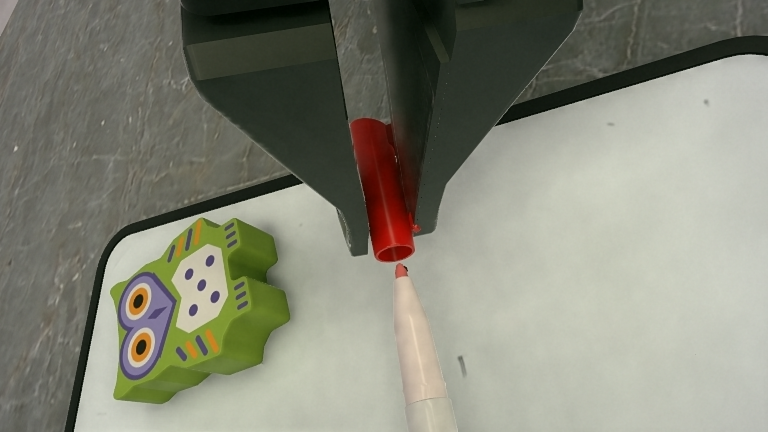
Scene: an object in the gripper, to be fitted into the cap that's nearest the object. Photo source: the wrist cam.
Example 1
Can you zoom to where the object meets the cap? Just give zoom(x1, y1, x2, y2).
zoom(290, 210, 480, 400)
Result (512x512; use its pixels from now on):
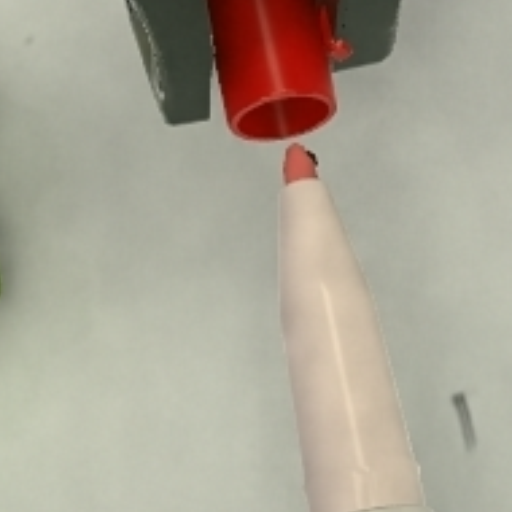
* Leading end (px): (295, 144)
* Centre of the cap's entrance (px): (283, 117)
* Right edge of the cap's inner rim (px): (329, 108)
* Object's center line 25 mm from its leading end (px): (351, 424)
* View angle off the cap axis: 66°
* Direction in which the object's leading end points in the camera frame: [-0.17, -0.86, 0.49]
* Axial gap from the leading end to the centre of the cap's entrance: 0.6 cm
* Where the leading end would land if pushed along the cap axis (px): (283, 86)
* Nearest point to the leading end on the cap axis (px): (295, 173)
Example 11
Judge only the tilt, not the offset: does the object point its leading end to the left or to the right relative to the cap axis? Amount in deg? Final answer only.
Right, 1°
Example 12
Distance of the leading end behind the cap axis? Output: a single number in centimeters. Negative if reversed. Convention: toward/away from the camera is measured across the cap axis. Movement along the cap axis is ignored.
-0.7
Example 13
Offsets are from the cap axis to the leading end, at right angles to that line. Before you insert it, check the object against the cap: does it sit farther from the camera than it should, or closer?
Closer
